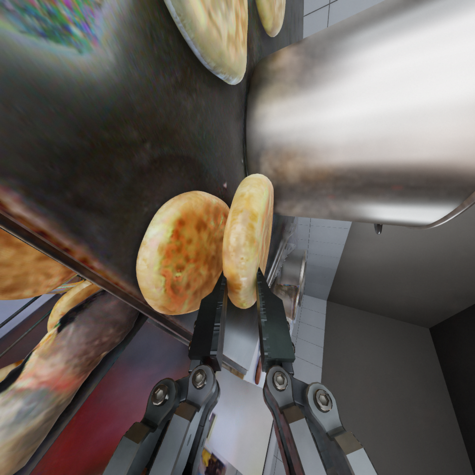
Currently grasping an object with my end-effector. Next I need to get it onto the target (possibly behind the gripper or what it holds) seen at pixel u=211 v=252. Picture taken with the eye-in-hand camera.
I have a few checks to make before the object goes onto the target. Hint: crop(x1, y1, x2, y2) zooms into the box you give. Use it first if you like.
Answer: crop(130, 140, 380, 390)
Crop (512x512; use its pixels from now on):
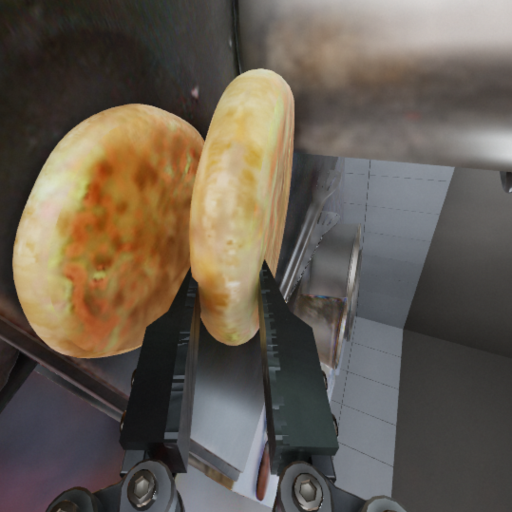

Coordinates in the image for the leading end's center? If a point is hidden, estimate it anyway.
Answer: (229, 200)

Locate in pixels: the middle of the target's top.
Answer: (166, 230)

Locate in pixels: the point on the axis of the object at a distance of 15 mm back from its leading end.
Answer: (260, 204)

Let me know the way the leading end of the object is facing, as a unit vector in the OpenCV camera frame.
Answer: [-0.96, -0.12, 0.27]

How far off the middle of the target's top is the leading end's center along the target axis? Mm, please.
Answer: 24.5 mm

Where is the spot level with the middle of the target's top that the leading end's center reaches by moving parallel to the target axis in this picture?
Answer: (186, 194)

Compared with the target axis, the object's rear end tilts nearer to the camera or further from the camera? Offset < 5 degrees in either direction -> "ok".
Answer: Further

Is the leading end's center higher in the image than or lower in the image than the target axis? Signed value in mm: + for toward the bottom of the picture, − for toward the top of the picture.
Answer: -18.8

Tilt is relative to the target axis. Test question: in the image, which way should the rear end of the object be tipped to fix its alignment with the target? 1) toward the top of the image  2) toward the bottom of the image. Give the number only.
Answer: 2

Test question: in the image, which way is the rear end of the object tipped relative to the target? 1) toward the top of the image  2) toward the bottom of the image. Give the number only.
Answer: 1

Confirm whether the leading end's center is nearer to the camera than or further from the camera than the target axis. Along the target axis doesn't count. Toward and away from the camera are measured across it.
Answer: Further

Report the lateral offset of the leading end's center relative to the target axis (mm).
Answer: 22.0 mm
